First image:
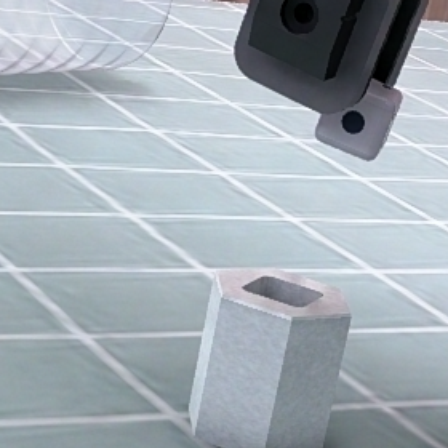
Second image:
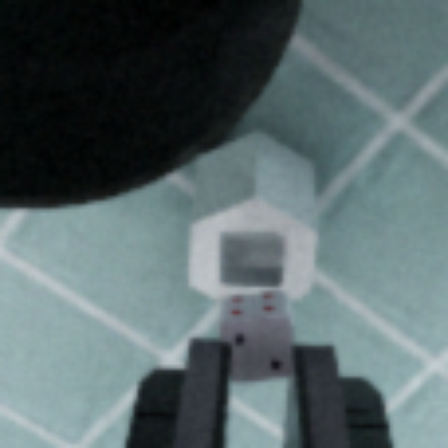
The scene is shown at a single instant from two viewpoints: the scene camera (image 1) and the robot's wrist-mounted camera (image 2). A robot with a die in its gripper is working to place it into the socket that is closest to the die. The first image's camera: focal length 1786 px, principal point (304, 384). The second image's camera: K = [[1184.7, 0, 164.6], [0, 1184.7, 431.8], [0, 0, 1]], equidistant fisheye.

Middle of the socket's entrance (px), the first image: (282, 291)
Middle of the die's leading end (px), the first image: (346, 145)
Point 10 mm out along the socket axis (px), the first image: (293, 237)
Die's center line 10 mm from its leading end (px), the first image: (368, 91)
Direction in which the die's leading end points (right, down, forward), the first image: [-0.34, 0.85, 0.40]
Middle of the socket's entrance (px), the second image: (252, 259)
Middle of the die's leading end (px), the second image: (257, 320)
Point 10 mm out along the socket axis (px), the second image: (251, 289)
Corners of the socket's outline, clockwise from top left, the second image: (220, 229), (287, 233), (282, 288), (217, 284)
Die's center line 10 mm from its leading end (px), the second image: (257, 348)
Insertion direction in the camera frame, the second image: [0.08, -0.65, 0.76]
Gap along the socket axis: 28.6 mm
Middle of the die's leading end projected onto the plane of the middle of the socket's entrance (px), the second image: (259, 230)
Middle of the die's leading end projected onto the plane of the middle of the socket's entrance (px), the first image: (313, 303)
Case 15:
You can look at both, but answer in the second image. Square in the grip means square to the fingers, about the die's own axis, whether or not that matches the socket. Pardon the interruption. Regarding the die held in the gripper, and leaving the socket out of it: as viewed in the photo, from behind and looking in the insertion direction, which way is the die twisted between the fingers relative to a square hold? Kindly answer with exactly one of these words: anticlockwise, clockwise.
anticlockwise
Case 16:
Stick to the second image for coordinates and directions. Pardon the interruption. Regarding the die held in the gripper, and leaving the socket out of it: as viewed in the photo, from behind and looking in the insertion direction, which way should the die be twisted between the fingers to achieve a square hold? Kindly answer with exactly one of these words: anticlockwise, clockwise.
clockwise
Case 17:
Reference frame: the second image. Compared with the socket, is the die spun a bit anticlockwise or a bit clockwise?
anticlockwise
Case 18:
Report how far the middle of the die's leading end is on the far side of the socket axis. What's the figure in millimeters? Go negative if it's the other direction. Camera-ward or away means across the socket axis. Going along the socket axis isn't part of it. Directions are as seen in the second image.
-6.3
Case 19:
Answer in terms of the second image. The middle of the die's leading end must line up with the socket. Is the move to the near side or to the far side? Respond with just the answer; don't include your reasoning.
Far side
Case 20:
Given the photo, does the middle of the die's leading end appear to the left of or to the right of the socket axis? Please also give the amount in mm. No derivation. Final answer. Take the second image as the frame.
1.3 mm right
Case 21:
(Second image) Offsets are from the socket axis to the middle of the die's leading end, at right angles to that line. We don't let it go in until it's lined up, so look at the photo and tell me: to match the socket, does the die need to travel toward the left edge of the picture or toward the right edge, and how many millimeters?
Toward the left edge, 1.3 mm
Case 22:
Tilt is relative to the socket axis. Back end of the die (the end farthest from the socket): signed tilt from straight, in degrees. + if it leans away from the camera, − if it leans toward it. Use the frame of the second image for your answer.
-9°
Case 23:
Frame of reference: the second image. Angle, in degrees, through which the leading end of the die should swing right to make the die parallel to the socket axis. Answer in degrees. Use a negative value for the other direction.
1
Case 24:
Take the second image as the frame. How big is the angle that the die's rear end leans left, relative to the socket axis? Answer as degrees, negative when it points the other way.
-1
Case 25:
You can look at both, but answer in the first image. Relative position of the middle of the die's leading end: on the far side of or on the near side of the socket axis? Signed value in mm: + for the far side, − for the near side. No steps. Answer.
-3.1
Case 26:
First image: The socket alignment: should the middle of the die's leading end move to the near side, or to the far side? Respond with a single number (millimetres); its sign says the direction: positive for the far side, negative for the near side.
3.1
